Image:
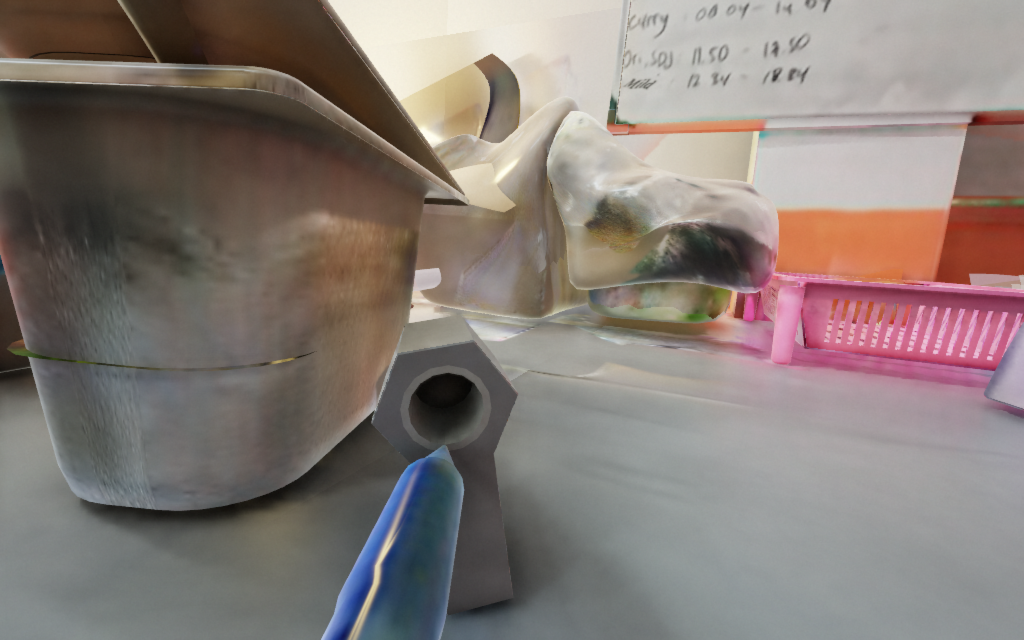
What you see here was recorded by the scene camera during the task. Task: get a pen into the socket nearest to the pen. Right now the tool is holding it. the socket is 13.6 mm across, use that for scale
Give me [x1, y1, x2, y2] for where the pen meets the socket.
[330, 290, 610, 570]
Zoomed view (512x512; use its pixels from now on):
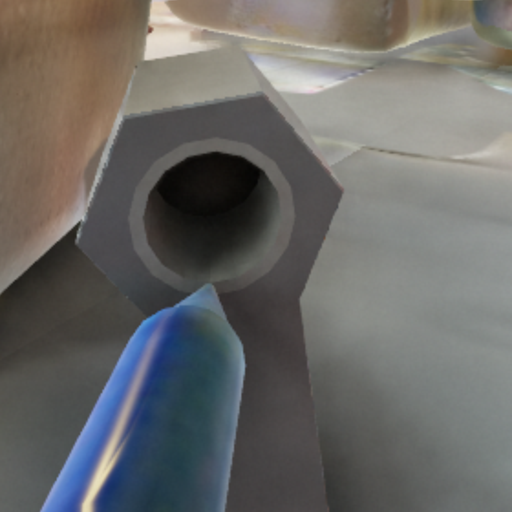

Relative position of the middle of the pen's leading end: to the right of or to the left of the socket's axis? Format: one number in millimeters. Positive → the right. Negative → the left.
-1

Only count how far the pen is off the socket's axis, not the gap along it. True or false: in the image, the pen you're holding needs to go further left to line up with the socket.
False

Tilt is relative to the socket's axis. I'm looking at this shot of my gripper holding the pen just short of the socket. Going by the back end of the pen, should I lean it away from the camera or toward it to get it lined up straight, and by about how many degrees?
Away from the camera, 7.9°

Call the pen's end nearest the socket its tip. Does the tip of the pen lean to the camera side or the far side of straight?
It leans to the far side, by 7.9°.

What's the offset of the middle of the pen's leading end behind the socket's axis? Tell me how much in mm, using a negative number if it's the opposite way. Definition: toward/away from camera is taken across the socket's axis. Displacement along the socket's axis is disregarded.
7

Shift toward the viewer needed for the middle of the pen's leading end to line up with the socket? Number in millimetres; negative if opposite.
7

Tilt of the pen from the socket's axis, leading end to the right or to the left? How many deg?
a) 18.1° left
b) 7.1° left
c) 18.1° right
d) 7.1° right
d

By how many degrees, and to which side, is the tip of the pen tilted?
7.1° to the right

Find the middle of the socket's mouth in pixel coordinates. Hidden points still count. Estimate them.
(213, 218)

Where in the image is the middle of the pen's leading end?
(208, 289)

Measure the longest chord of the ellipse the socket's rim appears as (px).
139

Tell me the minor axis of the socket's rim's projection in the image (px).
127

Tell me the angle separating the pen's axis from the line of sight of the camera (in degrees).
18.9

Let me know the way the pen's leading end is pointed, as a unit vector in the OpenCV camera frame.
[-0.05, -0.04, 1.00]

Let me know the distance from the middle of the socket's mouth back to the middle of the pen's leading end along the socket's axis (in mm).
1

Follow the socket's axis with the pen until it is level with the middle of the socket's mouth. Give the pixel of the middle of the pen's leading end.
(208, 284)

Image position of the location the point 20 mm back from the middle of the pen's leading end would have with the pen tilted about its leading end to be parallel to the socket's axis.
(219, 404)

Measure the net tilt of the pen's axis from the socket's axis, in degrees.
10.6
